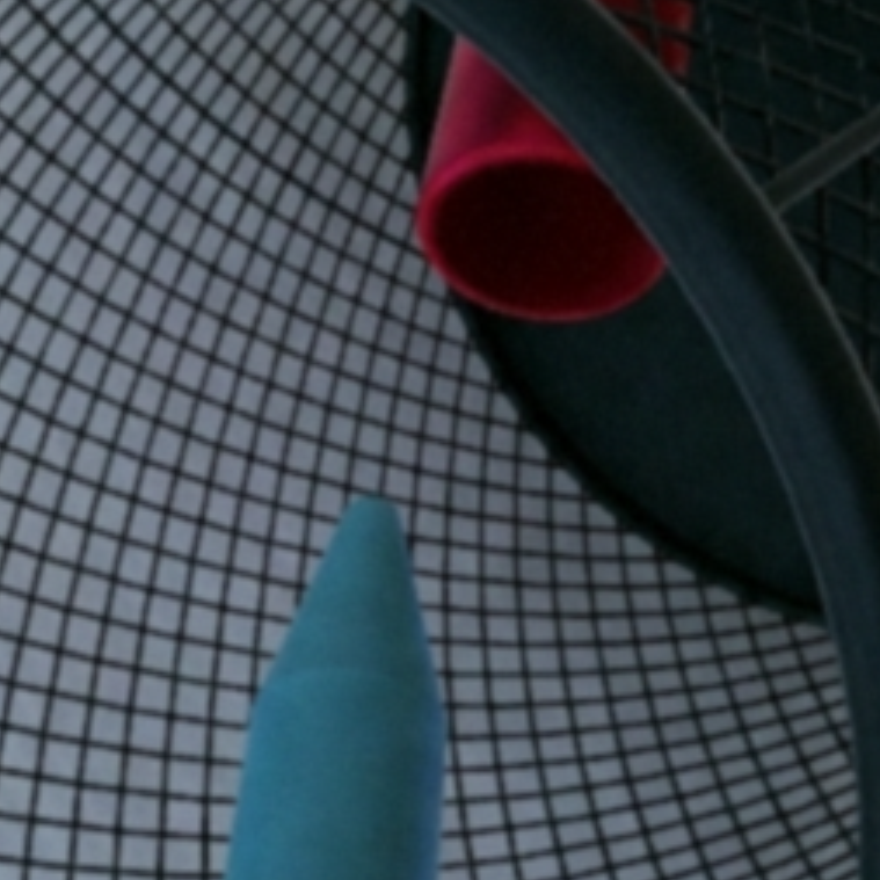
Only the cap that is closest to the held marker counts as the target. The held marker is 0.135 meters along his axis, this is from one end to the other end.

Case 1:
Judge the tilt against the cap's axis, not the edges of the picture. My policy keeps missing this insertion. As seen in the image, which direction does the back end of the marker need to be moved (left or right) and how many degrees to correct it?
Left, 4 degrees
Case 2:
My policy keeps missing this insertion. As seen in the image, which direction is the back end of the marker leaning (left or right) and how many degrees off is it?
Right, 4 degrees
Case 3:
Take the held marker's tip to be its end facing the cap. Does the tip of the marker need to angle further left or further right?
Further right
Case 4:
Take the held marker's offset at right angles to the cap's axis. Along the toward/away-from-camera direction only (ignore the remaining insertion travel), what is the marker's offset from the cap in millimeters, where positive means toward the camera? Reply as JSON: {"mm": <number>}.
{"mm": 2.7}
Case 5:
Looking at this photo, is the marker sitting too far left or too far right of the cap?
It's sitting too far left.
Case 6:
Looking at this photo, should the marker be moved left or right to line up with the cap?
It should be moved right.
